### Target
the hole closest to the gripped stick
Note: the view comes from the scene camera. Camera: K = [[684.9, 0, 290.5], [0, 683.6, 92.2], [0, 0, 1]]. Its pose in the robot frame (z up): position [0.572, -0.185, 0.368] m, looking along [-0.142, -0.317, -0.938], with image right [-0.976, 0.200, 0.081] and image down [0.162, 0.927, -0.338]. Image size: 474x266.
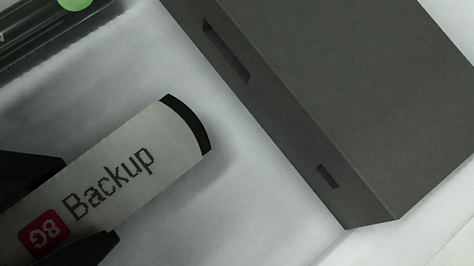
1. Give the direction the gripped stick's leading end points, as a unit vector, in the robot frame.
[-0.87, -0.49, -0.01]
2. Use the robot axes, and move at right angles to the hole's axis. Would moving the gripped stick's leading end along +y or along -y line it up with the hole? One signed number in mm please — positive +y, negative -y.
-7
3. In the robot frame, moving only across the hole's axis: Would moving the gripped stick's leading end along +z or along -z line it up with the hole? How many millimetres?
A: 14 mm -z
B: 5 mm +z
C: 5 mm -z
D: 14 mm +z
B
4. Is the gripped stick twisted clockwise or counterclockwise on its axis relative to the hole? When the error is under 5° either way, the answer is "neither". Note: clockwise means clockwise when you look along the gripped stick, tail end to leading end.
Clockwise
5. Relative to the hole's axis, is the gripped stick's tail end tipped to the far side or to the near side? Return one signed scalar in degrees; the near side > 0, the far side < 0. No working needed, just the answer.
0.5
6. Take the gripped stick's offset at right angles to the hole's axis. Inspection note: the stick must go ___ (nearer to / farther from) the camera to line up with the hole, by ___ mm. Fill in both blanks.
Nearer to, 2 mm
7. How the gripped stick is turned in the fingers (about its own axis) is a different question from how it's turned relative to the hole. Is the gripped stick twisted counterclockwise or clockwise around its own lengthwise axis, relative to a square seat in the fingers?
Clockwise
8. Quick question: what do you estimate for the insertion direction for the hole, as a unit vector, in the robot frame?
[-0.88, -0.48, 0.00]
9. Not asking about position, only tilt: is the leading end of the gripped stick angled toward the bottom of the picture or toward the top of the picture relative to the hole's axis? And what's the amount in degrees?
Up, 0.6°
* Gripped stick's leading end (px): (195, 117)
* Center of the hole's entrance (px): (225, 51)
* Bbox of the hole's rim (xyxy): [201, 16, 251, 85]
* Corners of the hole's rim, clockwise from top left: (203, 16), (251, 75), (246, 85), (201, 30)
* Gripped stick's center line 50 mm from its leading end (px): (29, 244)
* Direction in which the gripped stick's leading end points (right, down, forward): [0.75, -0.60, 0.29]
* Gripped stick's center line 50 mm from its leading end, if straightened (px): (28, 242)
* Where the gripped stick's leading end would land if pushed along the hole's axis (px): (244, 80)
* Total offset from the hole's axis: 9 mm
